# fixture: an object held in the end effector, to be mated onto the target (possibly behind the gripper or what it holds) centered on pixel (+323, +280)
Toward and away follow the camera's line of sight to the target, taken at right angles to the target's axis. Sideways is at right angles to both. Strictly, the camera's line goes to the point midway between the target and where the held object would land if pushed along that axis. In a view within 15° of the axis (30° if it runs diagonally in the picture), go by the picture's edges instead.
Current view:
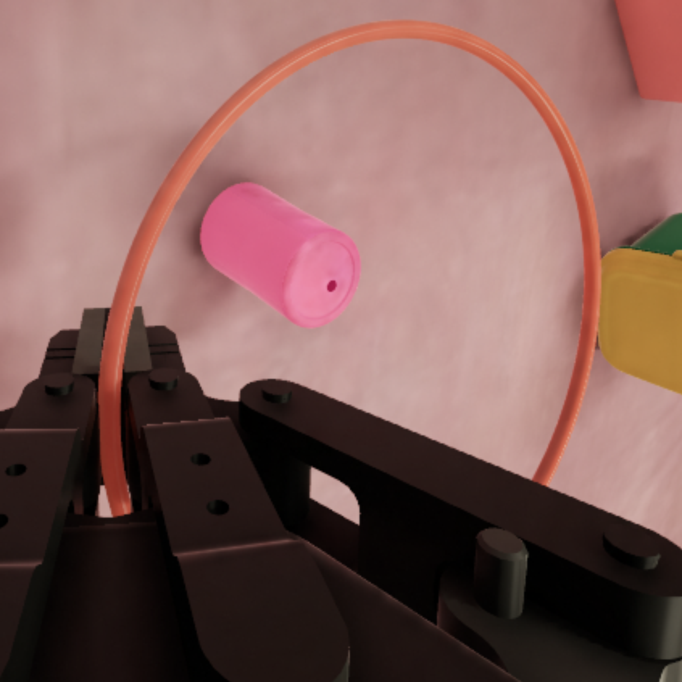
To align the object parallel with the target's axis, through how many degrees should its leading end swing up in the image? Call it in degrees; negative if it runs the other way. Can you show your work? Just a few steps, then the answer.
Leading end at (396, 346)
10 mm back along its center line: (431, 361)
If it were straight, that would be at (432, 367)
The difference has a component of 4.6 px up in the image
At about 4.68 px/mm, that's 4.6 / 4.68 = 1.0 mm
Its back end leans asin(1.0 / 10) = 6° that way, so its leading end points down in the image
Final answer: +6
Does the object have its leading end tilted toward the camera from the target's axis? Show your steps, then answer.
If it were straight, the object would be seen about 55° from end-on
It's seen about 50° from end-on
Its back end leans 55 - 50 = 5° toward the camera, so its leading end points away from the camera
Final answer: no
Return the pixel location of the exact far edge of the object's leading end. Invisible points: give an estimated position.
(560, 430)
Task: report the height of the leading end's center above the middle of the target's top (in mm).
28.5 mm
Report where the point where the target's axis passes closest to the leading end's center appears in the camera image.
(407, 324)
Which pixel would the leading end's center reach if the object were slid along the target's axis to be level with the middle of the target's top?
(313, 299)
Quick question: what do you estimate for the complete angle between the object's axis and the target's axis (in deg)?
7 degrees
